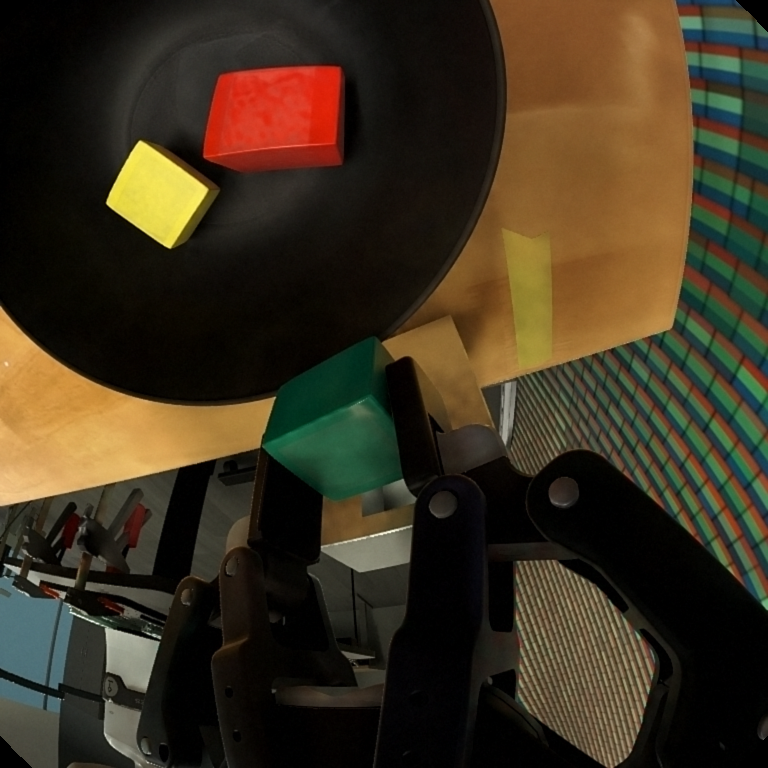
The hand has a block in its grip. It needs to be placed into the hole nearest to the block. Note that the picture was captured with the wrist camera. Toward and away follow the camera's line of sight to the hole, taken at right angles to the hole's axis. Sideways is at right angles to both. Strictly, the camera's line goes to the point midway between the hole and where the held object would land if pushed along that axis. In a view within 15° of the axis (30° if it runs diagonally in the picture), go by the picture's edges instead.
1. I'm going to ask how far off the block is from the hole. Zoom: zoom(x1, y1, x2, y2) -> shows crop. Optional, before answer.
zoom(230, 350, 470, 590)
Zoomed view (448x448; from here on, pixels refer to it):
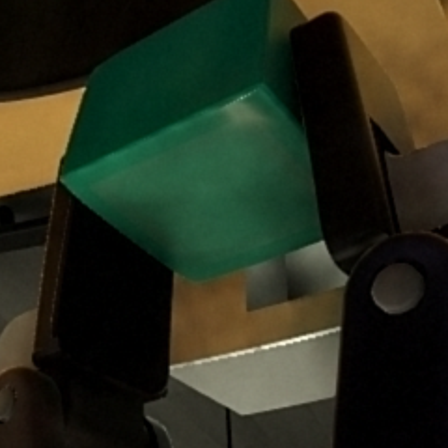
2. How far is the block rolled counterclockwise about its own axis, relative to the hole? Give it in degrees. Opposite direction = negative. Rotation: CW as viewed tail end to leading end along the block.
0
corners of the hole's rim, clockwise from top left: [241, 204], [410, 148], [438, 257], [246, 312]
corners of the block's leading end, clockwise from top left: [202, 185], [373, 112], [394, 219], [197, 289]
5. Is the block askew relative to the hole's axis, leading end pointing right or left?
right
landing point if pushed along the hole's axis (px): [324, 247]
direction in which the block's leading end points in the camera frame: [0.50, 0.66, 0.56]
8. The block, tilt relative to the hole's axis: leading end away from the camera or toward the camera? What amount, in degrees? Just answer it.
toward, 6°
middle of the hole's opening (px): [331, 229]
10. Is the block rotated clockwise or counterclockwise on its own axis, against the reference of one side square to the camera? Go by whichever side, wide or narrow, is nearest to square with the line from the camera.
clockwise
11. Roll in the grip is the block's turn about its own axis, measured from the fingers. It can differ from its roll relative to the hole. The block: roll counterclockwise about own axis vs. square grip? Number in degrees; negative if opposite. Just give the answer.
-1
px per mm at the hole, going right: 5.3
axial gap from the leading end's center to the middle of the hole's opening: 1.71 cm
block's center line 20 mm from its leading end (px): [219, 129]
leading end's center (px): [286, 201]
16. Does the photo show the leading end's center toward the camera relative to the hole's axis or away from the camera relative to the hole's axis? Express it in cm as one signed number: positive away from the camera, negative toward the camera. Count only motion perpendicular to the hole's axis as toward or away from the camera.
-0.24
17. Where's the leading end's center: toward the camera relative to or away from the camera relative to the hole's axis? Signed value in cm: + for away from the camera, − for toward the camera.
-0.24
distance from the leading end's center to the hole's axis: 0.39 cm
